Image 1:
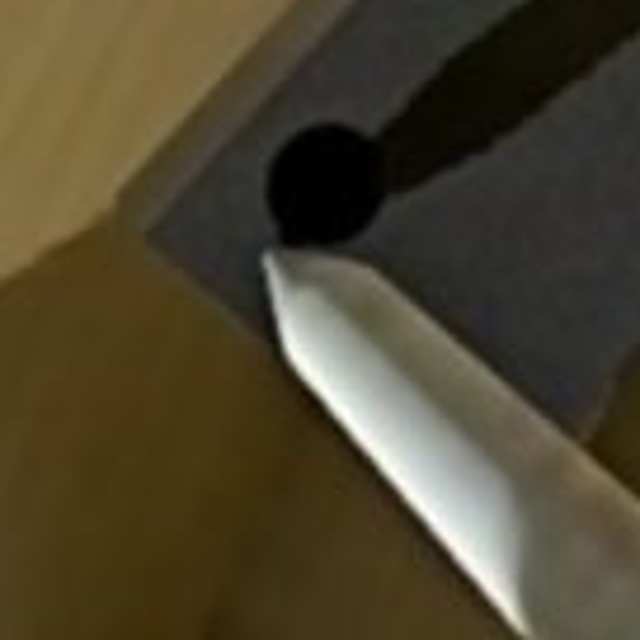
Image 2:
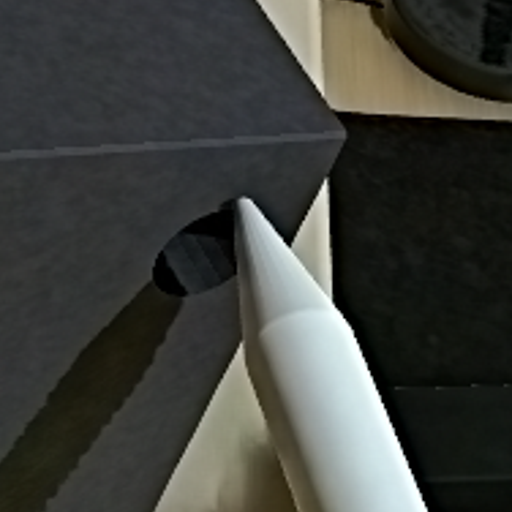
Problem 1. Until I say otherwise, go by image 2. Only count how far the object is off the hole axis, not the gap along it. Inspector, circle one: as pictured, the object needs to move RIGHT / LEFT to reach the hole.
Left

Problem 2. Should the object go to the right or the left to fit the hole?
It should go to the left.

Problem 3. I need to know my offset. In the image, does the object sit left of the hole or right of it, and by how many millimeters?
Right of it, 4.7 mm

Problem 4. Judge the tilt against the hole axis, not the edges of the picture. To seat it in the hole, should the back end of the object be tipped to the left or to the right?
right

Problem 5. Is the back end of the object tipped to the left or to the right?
left

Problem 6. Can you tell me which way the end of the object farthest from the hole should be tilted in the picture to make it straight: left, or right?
Right

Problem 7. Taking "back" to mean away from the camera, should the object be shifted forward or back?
back

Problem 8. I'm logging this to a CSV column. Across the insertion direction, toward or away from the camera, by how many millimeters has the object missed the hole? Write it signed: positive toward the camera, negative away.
5.5

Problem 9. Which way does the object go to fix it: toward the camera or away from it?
Away from the camera, 5.5 mm.

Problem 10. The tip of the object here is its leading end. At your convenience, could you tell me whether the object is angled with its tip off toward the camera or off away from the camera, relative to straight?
Away

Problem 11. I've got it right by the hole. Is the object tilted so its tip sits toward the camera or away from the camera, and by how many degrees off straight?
Tip away from the camera, 9°

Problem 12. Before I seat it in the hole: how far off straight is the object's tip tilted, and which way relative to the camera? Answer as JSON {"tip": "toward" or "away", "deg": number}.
{"tip": "away", "deg": 9}
